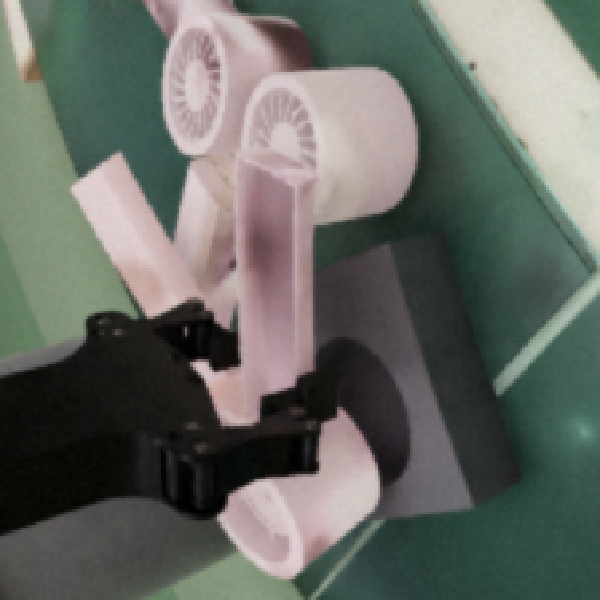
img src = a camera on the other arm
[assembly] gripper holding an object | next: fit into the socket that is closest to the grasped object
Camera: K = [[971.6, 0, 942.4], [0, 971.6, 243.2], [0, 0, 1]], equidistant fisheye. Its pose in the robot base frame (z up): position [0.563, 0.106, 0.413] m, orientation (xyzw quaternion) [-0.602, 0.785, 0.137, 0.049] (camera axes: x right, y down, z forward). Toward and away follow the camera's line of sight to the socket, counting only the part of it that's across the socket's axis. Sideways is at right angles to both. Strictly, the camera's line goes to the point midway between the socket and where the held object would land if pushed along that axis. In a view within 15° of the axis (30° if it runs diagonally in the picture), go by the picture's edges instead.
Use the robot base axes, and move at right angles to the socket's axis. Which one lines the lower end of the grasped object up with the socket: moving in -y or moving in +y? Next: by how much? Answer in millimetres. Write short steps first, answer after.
Move down in the image ≈ -10.1 mm, along [-0.99, -0.11, 0.00]
Move away from the camera ≈ -19.9 mm, along [-0.11, 0.99, 0.00]
y: -10.1 × -0.11 + -19.9 × 0.99 = -18.6 mm
=> -y, 18.6 mm

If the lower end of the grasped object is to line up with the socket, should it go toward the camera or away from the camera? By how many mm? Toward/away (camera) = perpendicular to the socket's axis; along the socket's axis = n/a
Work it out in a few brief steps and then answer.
Leading end at (327, 453), socket at (357, 414)
Gap along the axis ≈ 8.3 mm
Pushed straight in, it lands at (341, 447)
Its miss has a component of 27.3 px away from the camera
Scale that way ≈ 1.37 px/mm
Offset = 27.3 / 1.37 = 19.9 mm
=> toward, 19.9 mm

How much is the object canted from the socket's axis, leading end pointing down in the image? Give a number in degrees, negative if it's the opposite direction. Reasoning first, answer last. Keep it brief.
Leading end at (327, 453)
30 mm back along its center line: (279, 488)
If it were straight, that would be at (275, 477)
The difference has a component of 12.3 px down in the image
At about 2.57 px/mm, that's 12.3 / 2.57 = 4.8 mm
Its rear end leans asin(4.8 / 30) = 9° that way, so its leading end points up in the image
=> -9

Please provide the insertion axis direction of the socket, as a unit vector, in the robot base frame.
[0.00, 0.00, -1.00]

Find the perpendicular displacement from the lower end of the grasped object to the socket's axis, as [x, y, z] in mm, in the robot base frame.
[12.2, -18.6, 0.0]
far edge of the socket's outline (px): (318, 431)
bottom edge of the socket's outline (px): (388, 486)
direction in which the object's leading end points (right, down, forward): [0.21, -0.31, 0.93]
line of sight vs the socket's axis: 52°
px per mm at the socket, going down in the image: 2.5
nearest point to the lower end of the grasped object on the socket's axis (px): (343, 420)
